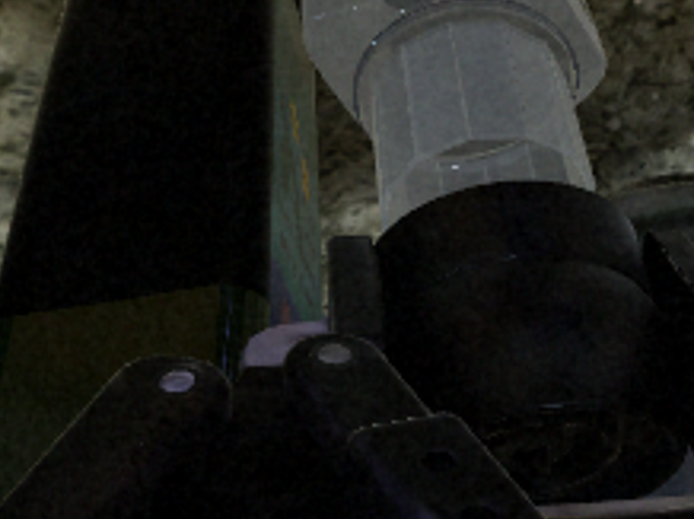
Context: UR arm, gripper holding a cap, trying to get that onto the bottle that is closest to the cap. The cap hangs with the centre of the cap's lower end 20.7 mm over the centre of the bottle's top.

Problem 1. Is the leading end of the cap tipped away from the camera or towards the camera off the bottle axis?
Towards

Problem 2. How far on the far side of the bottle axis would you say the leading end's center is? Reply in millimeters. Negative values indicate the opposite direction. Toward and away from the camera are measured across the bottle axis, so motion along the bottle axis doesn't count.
-8

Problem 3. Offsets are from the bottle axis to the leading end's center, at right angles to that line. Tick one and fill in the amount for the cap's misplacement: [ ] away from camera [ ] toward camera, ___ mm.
Toward camera, 8 mm
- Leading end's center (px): (500, 268)
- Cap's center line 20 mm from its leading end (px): (517, 370)
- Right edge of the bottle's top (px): (595, 190)
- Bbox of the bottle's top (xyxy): [381, 132, 594, 276]
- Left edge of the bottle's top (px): (381, 229)
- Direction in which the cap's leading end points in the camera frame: [-0.04, -0.76, 0.65]
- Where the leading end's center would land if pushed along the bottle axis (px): (485, 179)
